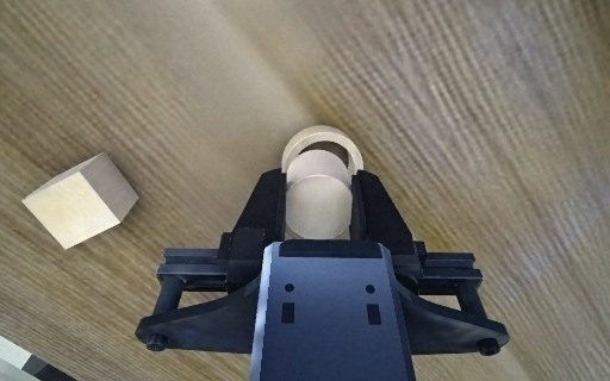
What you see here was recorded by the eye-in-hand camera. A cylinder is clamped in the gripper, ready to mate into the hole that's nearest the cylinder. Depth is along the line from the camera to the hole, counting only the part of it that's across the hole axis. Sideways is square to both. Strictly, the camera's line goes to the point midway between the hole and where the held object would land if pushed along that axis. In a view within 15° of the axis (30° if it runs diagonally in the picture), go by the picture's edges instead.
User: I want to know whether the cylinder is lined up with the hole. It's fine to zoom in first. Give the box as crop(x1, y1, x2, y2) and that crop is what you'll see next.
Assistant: crop(240, 100, 380, 240)
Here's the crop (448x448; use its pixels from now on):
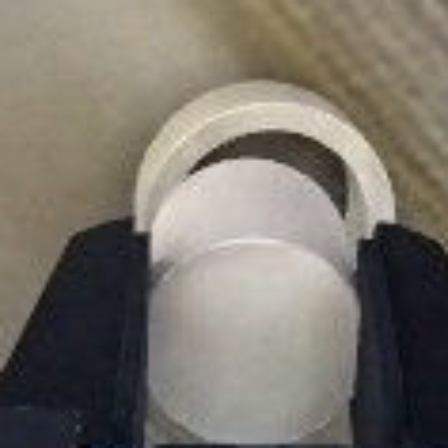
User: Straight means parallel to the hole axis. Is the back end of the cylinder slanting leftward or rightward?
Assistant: It slants leftward.
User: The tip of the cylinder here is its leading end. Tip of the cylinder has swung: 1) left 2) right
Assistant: 2
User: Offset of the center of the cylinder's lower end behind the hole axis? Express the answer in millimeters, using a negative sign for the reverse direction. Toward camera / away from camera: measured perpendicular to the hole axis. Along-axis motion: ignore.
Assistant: -4.6
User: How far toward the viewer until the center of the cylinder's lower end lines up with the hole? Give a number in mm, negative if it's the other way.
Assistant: -4.6
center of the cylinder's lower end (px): (247, 252)
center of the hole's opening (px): (268, 229)
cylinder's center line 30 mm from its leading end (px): (251, 345)
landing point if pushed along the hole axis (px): (233, 215)
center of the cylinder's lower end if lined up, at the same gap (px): (285, 267)
